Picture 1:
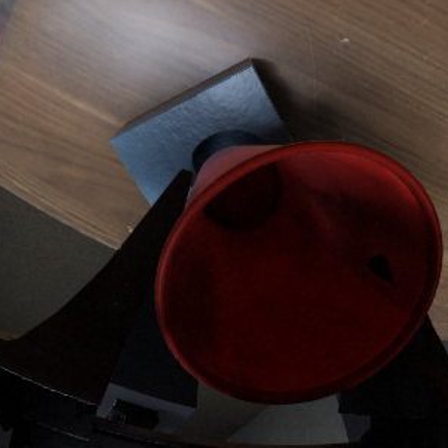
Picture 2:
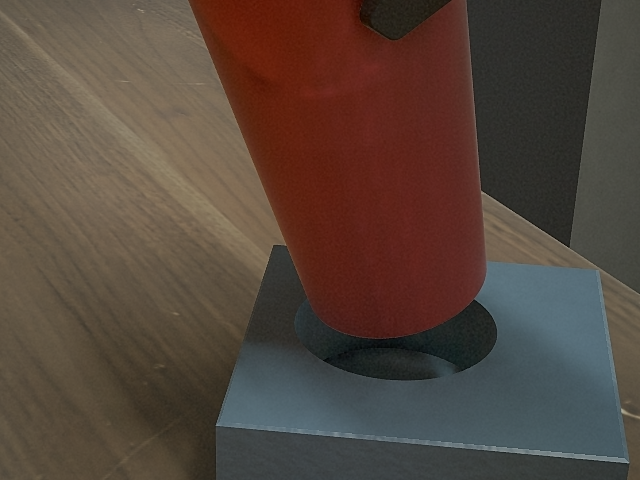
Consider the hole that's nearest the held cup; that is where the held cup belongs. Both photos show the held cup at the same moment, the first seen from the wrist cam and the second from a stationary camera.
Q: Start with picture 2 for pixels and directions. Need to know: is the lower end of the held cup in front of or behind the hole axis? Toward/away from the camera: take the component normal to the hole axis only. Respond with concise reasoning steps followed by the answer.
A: Picture 2: leading end at (397, 279), hole at (395, 324)
Picture 1: leading end at (238, 187), hole at (233, 173)
Let g be the gap along the axis, d the offset away from picture 2's camera, and s the offset to the right in picture 2
s ≈ -0.4 mm
In picture 2 it looks 12.6 mm out along the axis: 0.86 g + 0.51 d = 12.6
In picture 1 it looks 8.6 mm out along the axis: 0.41 g + 0.8 d + 0.45 s = 8.6
Solving: g = 11.7 mm, d = 5.0 mm
Answer: Behind
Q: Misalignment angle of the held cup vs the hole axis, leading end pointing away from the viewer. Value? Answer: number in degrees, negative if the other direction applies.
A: 10
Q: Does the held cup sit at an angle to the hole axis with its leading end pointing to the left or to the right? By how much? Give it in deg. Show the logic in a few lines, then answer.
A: Leading end at (397, 279)
50 mm back along its center line: (362, 130)
If it were straight, that would be at (407, 113)
The difference has a component of 43.8 px to the left
At about 3.82 px/mm, that's 43.8 / 3.82 = 11.5 mm
Its back end leans asin(11.5 / 50) = 13° that way, so its leading end points to the right
Answer: Right, 13°
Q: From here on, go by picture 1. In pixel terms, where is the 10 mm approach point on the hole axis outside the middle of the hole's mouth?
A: (233, 180)
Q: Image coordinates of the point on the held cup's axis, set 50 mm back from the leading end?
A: (253, 208)
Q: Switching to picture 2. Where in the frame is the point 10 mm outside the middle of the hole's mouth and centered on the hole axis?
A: (397, 293)
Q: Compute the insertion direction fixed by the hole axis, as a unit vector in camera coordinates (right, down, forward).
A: [-0.03, 0.89, 0.46]
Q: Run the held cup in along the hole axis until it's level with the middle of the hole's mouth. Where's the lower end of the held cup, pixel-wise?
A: (394, 315)
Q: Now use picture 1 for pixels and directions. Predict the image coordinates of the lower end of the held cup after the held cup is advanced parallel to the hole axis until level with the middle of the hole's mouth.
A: (238, 179)
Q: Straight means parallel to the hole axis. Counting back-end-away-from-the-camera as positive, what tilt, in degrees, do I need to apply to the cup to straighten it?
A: 15 degrees
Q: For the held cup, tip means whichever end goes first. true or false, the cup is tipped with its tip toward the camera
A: false
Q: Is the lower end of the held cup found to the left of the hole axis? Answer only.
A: No
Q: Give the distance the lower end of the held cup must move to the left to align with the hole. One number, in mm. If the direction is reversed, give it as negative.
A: 2.7
